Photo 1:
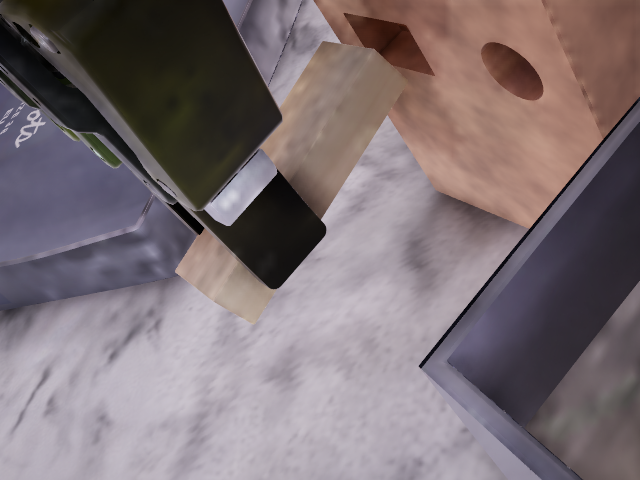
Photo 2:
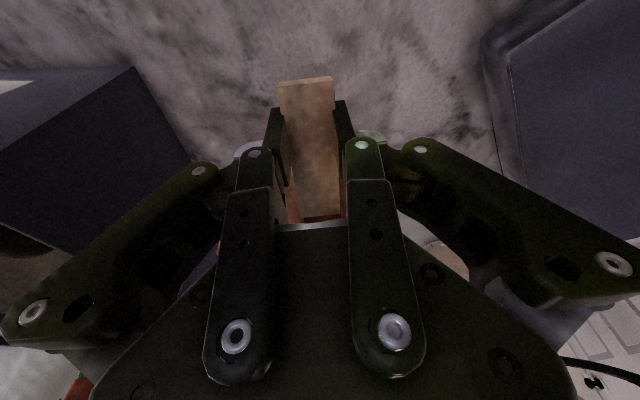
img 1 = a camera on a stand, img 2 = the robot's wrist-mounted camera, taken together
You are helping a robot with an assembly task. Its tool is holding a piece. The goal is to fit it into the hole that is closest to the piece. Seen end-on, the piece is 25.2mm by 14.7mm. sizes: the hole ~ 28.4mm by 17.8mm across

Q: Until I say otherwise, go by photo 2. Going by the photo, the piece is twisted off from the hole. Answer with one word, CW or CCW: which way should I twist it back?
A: CW
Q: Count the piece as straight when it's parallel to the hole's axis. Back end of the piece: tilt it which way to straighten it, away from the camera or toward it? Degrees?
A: Toward the camera, 12.7°
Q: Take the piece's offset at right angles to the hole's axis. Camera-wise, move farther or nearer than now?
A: Farther
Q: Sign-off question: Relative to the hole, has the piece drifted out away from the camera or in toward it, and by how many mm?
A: In toward the camera, 2 mm
